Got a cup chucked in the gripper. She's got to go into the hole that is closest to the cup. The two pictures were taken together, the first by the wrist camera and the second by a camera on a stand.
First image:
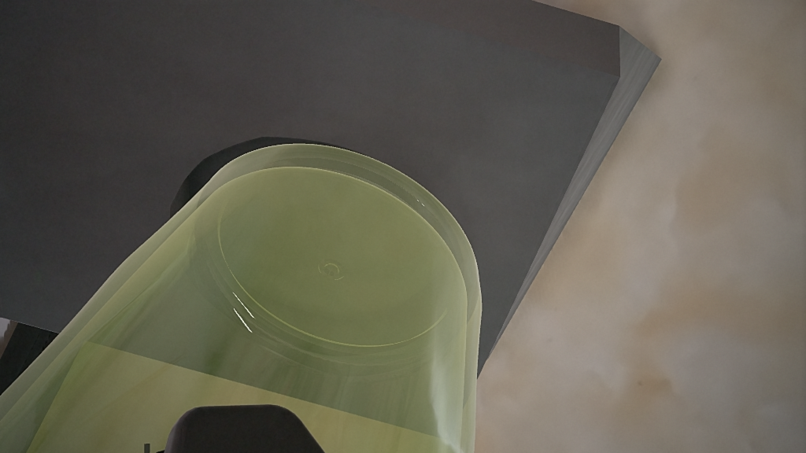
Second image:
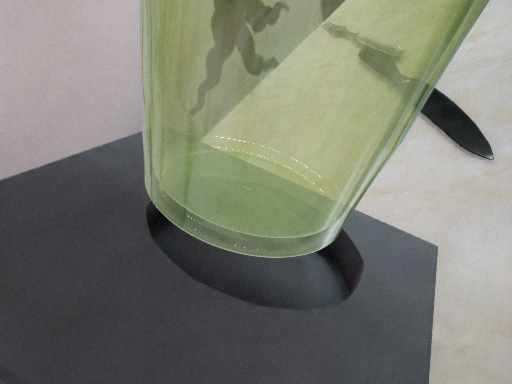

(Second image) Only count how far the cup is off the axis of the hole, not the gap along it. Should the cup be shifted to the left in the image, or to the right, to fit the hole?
It should be shifted to the right.
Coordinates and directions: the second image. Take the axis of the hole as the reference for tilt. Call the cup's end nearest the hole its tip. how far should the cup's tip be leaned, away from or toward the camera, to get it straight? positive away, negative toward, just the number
-4°
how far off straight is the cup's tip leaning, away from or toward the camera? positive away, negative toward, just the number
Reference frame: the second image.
+4°
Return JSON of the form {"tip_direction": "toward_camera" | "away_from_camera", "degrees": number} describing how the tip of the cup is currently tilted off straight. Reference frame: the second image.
{"tip_direction": "away_from_camera", "degrees": 4}
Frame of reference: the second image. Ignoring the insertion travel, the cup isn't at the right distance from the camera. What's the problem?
It's too far from the camera.
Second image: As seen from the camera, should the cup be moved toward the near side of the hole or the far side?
near
